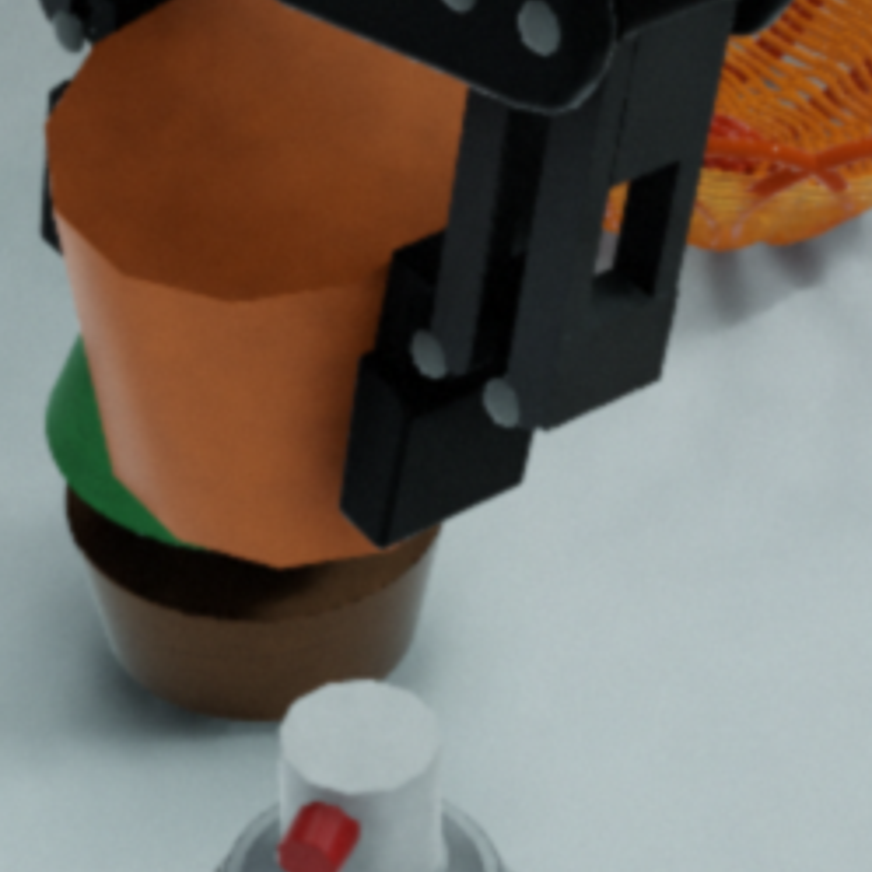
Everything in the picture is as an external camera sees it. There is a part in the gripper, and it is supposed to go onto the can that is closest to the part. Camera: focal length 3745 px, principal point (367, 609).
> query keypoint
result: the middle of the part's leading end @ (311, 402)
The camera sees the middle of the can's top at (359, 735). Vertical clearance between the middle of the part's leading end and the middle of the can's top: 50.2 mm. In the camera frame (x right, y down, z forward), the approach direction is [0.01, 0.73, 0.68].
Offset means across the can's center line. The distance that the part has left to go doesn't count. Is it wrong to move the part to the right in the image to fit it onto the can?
No
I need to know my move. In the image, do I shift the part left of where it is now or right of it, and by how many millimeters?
Right of it, 4 mm
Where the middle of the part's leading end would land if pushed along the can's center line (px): (322, 747)
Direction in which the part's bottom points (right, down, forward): [0.09, 0.60, 0.80]
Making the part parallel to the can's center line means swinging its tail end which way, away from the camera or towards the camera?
Away
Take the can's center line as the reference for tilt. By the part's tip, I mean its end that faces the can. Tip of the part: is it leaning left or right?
Right.
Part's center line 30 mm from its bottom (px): (279, 202)
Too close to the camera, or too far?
Too close.
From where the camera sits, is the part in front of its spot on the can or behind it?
in front
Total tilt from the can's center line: 11°
